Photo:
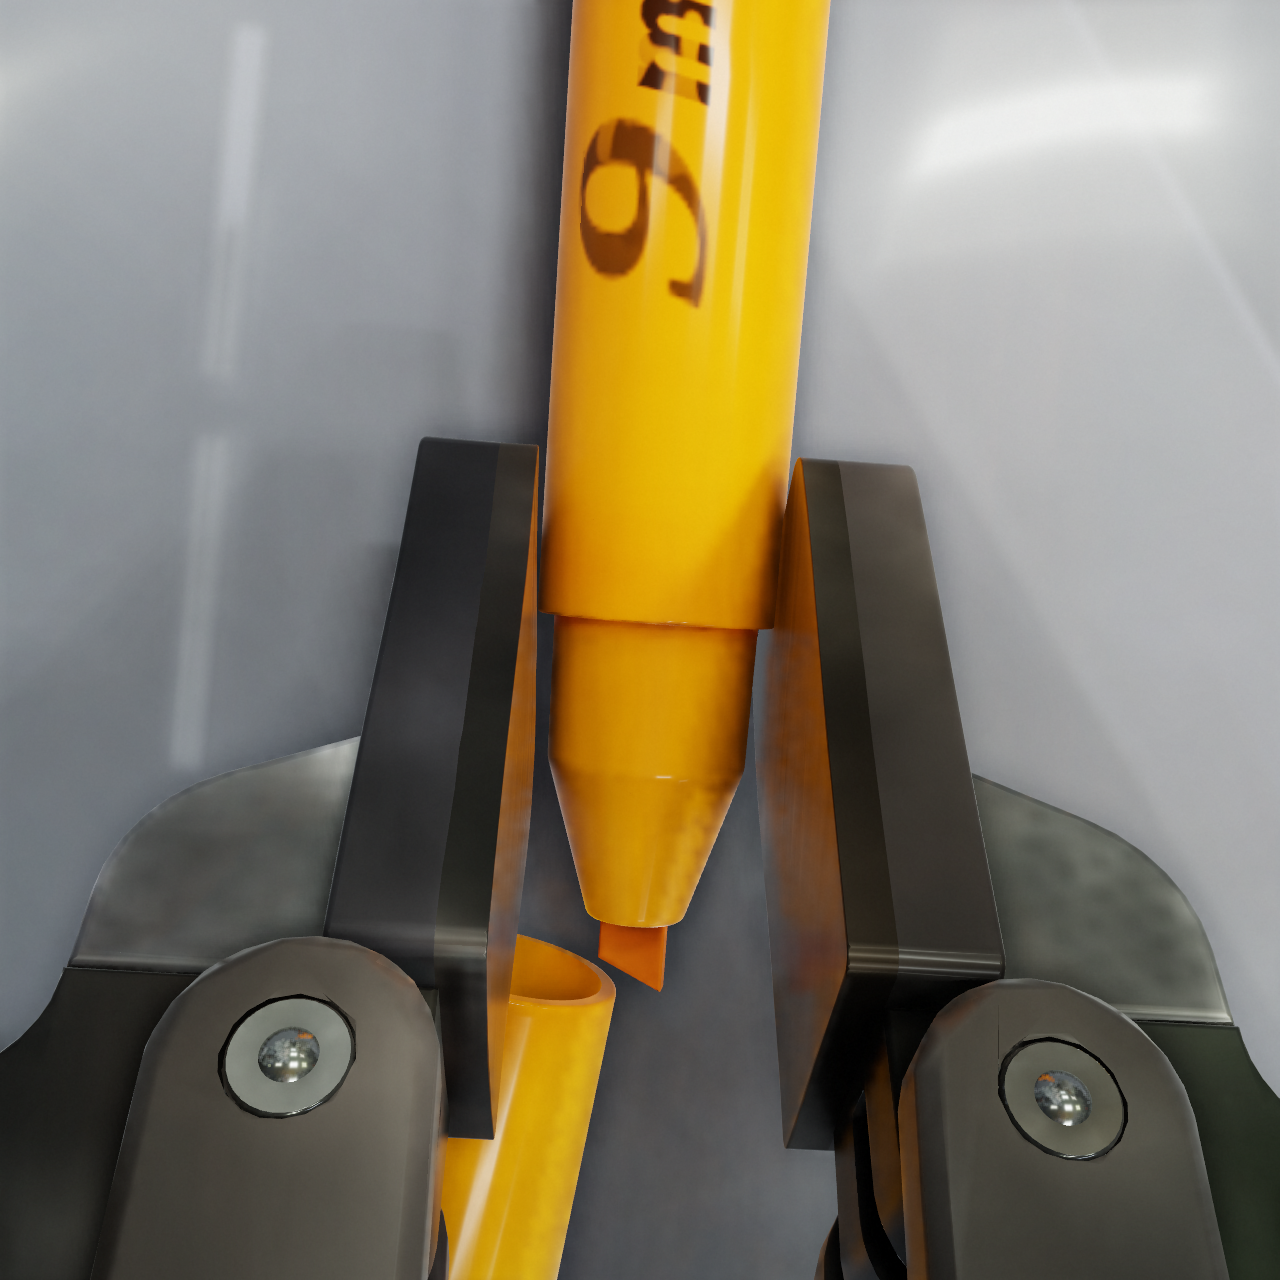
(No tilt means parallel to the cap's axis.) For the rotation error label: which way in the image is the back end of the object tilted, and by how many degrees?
Left, 10.2°

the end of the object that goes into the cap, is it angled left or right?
right

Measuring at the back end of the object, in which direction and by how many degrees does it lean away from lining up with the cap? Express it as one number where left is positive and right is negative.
+10.2°

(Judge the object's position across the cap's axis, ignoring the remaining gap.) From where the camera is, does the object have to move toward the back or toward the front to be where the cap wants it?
back

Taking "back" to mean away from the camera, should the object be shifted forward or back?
back

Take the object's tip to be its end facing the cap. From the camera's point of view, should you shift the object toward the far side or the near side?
The far side

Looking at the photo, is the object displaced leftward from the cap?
No

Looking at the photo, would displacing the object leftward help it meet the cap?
Yes
